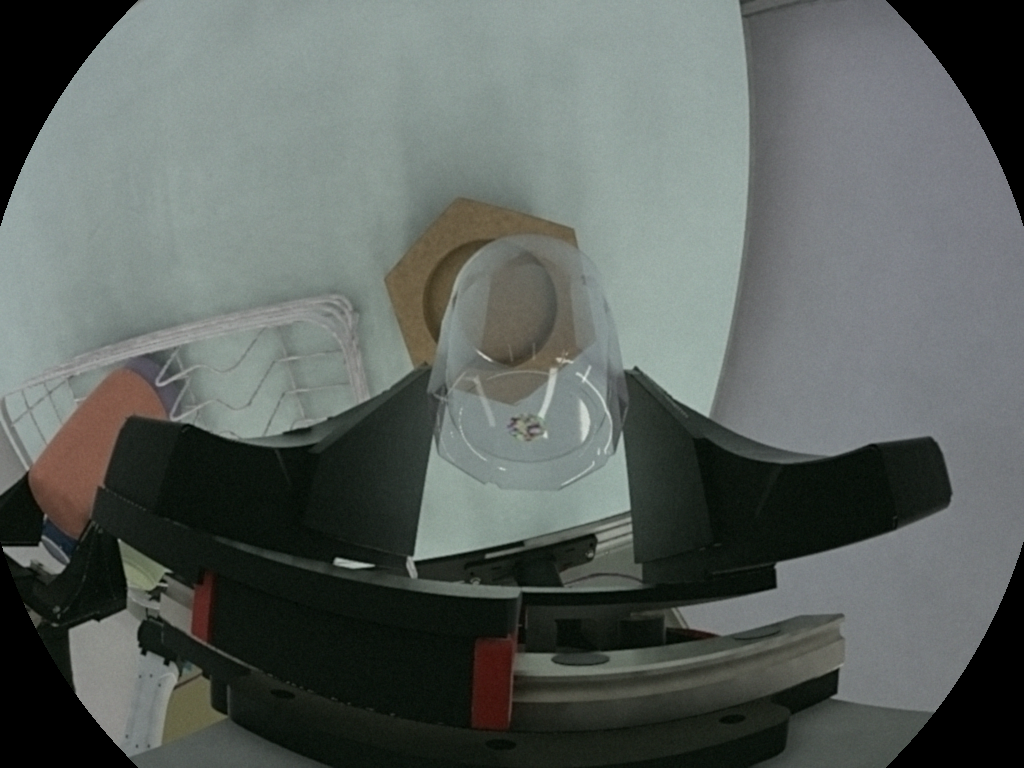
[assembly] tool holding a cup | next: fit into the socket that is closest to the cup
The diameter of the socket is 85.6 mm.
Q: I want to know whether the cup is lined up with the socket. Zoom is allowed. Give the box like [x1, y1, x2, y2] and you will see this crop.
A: [340, 150, 750, 560]
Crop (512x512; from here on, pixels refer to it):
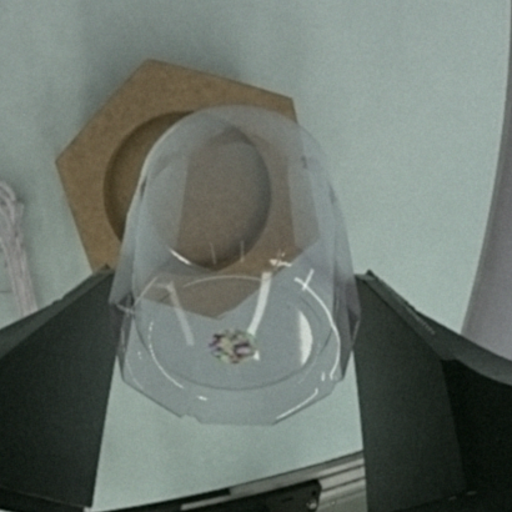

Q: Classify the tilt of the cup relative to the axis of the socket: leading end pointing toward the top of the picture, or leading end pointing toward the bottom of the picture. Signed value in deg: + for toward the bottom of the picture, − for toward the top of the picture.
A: -13

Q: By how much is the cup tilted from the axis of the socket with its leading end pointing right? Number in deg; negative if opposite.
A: -1

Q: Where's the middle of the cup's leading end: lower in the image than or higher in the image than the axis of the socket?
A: Higher

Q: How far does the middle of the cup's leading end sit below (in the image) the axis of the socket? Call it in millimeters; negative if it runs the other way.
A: -7.9

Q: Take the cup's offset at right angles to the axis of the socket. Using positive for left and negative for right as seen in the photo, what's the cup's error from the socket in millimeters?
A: -27.1 mm

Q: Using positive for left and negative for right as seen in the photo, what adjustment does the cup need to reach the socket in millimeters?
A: +27.1 mm

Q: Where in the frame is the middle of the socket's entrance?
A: [185, 196]

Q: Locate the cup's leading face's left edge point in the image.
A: [141, 197]

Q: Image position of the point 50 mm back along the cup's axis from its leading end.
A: [235, 265]

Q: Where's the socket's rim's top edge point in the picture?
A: [183, 110]

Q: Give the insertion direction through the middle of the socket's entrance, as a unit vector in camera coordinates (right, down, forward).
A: [0.08, -0.42, 0.90]

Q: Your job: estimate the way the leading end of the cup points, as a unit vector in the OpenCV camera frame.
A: [0.06, -0.61, 0.79]

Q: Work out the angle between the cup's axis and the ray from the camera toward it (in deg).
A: 26 degrees

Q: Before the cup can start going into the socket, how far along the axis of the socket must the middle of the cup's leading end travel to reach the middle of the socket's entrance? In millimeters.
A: 34.6 mm

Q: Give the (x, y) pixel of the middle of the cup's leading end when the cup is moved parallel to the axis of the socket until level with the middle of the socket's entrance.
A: [239, 182]

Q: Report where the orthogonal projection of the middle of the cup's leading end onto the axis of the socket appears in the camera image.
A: [173, 214]

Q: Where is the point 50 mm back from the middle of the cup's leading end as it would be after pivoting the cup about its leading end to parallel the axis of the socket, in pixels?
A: [231, 234]
